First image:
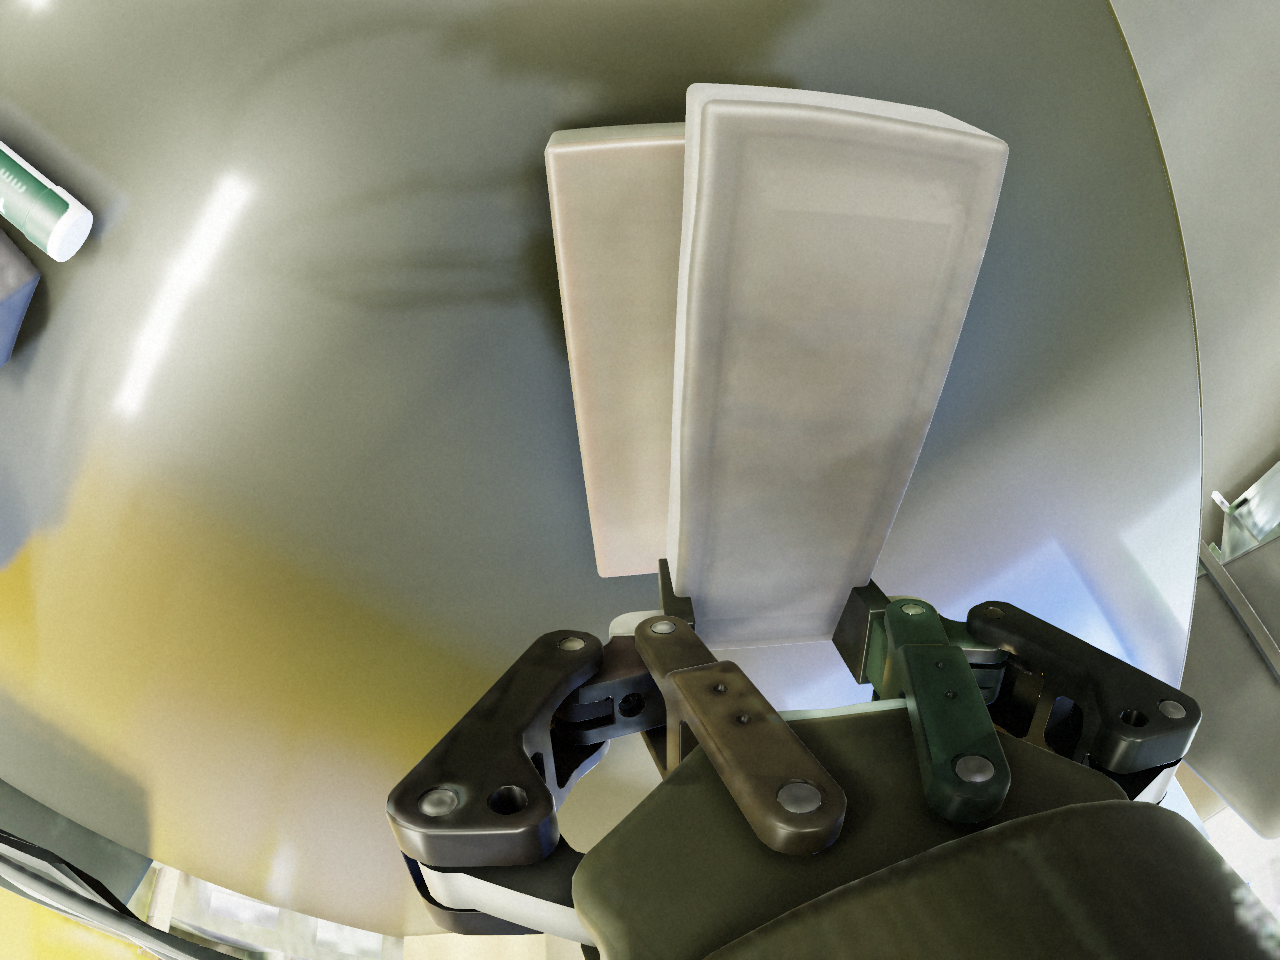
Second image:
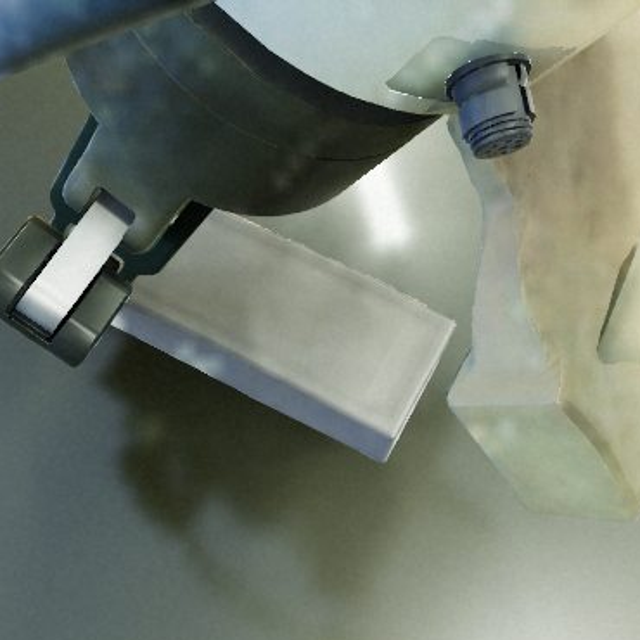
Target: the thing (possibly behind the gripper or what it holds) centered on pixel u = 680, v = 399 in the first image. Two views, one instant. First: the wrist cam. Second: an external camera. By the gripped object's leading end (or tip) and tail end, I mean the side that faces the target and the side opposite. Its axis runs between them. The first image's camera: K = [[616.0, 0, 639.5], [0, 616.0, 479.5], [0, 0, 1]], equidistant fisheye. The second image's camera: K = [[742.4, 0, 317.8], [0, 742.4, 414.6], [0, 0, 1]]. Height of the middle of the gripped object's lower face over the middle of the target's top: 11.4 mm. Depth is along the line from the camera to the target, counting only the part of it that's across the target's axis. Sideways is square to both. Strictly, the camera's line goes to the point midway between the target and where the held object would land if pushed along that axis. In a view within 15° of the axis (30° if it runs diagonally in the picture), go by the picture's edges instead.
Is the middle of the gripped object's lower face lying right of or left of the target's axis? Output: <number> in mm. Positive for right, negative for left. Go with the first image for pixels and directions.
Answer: 22.5

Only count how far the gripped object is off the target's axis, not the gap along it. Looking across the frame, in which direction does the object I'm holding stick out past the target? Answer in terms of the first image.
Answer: To the right.

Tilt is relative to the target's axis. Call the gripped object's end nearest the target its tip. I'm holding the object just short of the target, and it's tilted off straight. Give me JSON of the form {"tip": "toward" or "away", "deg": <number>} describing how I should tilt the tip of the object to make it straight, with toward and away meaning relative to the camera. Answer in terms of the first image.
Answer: {"tip": "away", "deg": 2}

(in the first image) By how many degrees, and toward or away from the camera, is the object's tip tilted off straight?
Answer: 2 degrees, toward the camera.

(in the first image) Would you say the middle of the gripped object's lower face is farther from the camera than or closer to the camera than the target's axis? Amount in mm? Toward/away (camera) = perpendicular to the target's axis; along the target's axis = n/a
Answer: closer, 0.5 mm

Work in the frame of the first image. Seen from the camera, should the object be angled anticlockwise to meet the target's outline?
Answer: Yes

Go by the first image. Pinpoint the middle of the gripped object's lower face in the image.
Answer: (780, 390)

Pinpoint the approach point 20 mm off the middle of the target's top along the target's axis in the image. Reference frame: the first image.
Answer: (692, 449)

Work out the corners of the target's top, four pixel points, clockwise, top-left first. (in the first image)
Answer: (541, 146), (799, 135), (764, 564), (598, 580)

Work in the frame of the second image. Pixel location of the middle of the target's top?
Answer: (259, 288)

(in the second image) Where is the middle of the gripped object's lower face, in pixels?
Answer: (252, 328)

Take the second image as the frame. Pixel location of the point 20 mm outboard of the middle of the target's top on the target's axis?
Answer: (259, 262)

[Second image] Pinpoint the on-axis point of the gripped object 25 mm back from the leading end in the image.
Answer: (249, 292)

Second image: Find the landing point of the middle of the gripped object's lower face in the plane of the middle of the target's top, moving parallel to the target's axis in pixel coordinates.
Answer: (252, 341)

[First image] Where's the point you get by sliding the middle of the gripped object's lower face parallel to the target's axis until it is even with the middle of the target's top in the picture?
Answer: (767, 365)

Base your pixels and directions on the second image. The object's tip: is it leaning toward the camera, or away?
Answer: toward

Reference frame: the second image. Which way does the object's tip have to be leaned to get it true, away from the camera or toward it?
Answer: Away
